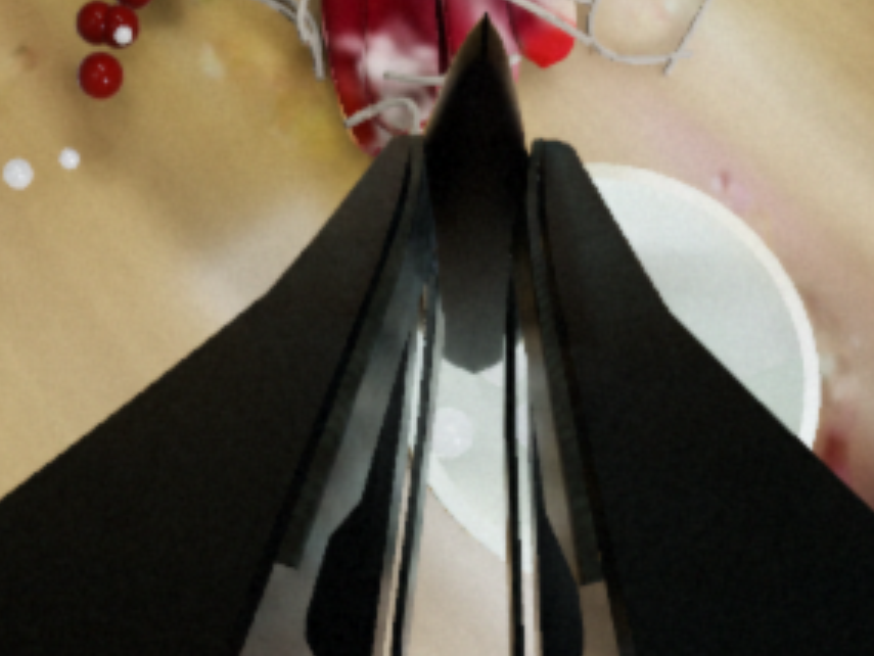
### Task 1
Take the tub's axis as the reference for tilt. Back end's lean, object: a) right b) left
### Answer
b
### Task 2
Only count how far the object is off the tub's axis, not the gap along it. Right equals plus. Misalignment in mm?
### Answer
-25 mm
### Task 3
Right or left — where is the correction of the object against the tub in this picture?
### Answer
Right
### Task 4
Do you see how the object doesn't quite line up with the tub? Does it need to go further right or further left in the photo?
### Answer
It needs to go further right.
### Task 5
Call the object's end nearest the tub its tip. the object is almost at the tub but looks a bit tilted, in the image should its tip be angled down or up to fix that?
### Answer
its tip should be angled up.
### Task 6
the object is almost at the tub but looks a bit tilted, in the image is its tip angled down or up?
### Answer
its tip is angled down.
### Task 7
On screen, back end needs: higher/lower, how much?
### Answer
Lower, 8°
